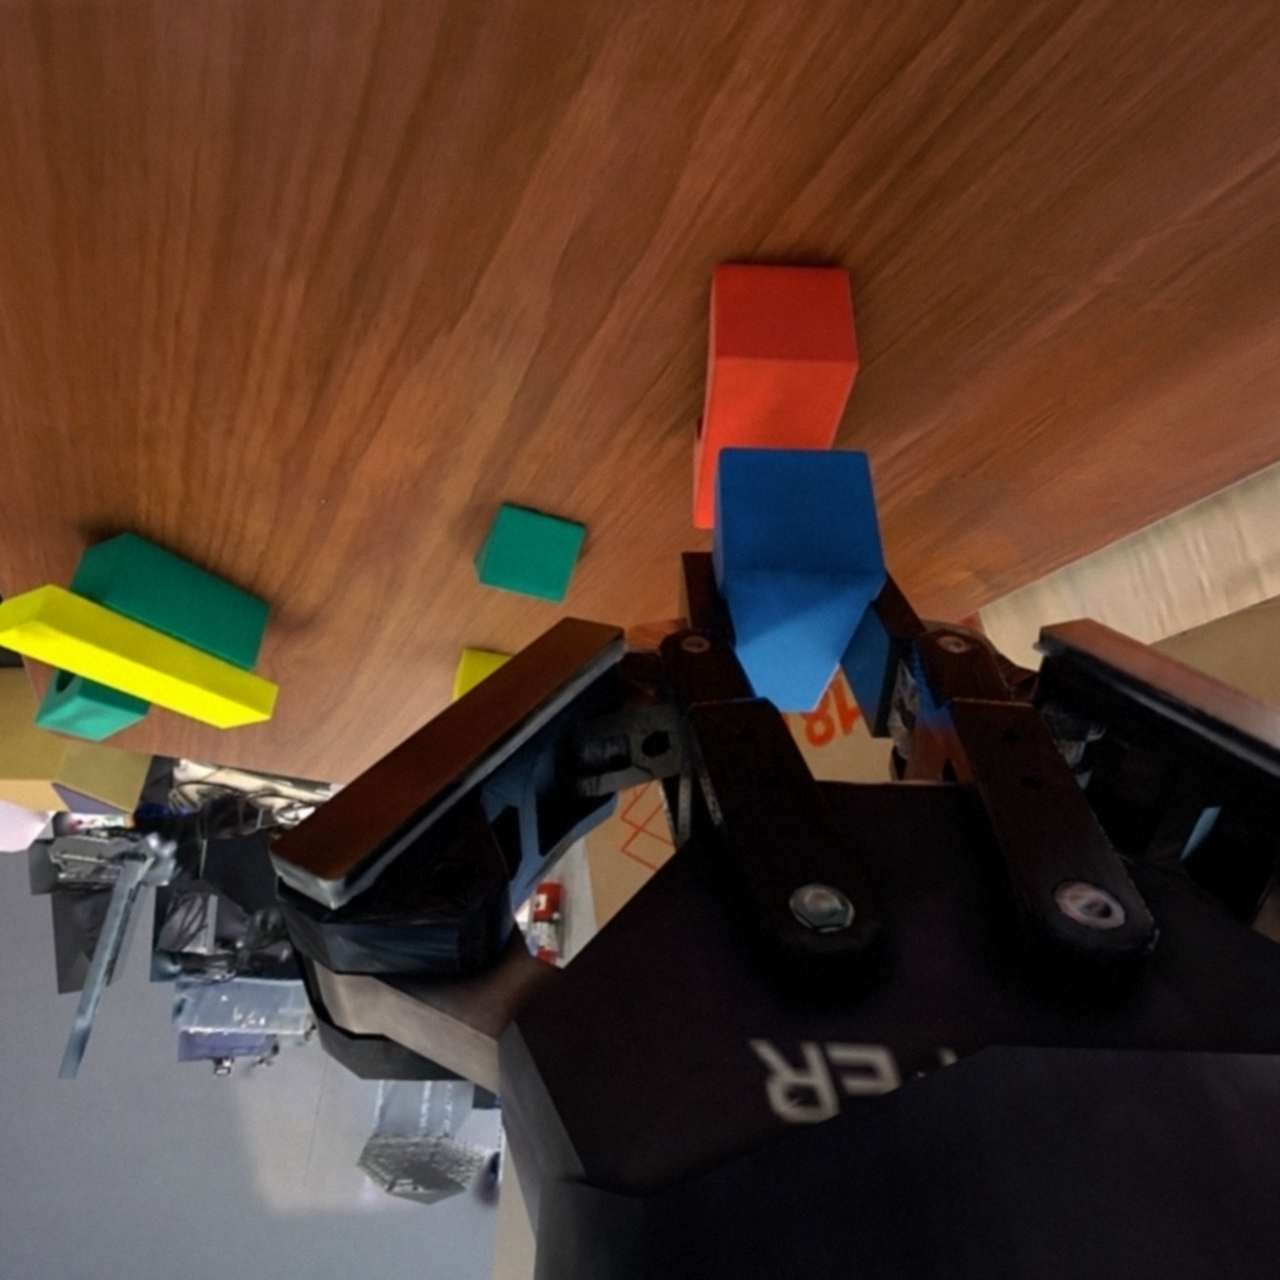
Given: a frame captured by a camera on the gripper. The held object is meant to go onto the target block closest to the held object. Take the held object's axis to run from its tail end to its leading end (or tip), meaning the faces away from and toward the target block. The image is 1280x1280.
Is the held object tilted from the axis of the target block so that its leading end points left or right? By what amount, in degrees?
Left, 1°

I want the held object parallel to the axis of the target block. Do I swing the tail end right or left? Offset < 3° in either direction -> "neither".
neither

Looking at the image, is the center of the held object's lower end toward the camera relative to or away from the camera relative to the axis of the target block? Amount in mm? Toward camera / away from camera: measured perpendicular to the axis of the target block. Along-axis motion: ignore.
Toward, 0.3 mm

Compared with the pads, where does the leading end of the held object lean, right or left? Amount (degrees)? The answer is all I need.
Right, 1°

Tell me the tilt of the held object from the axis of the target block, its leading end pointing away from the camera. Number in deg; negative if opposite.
+1

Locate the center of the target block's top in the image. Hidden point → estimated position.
(765, 459)

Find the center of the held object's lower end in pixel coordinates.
(768, 537)

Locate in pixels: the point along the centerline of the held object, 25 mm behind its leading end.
(775, 636)

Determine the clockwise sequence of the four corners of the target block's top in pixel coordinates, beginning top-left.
(714, 359), (861, 365), (802, 533), (692, 529)

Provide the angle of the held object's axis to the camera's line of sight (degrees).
55°

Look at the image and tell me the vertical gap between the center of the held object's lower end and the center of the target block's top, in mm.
22.4 mm

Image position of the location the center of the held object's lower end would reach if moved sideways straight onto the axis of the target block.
(768, 538)

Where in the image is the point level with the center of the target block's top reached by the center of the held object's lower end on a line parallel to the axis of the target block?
(764, 458)

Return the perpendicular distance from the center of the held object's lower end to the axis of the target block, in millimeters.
0.3 mm
